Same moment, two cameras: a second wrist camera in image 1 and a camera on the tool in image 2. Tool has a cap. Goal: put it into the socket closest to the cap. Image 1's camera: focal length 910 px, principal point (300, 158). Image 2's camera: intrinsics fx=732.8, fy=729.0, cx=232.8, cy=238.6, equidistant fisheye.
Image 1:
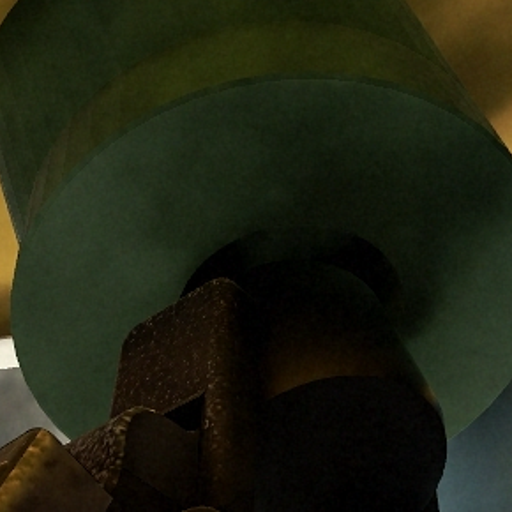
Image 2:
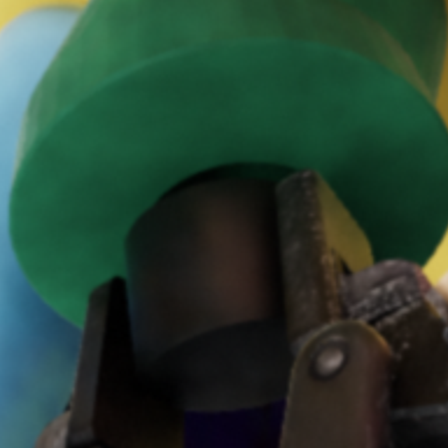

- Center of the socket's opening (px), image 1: (291, 320)
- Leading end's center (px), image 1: (280, 357)
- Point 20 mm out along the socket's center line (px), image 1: (310, 409)
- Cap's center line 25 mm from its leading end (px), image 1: (323, 465)
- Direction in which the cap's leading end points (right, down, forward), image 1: [-0.26, -0.41, 0.87]
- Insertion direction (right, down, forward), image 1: [-0.15, -0.50, 0.86]
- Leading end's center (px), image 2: (221, 241)
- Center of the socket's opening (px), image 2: (240, 234)
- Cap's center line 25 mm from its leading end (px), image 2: (248, 359)
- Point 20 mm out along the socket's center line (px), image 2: (254, 317)
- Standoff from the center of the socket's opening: 4 mm
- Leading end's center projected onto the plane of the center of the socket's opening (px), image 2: (219, 227)
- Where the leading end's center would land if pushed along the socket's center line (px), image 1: (277, 341)
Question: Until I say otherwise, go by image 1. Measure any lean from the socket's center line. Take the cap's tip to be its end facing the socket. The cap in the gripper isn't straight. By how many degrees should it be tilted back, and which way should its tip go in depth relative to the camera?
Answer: 3.6°, tip toward the camera
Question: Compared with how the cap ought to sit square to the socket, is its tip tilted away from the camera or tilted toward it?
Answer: Away from the camera
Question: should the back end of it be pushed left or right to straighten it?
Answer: left
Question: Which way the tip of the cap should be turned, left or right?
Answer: It should be turned to the right.
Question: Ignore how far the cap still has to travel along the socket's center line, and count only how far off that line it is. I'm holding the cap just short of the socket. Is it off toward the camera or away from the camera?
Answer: It's off away from the camera.
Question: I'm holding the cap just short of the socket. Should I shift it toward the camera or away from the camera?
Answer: I should shift it toward the camera.
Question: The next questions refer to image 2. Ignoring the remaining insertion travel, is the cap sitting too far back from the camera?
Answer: No.
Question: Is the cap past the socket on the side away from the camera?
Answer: No
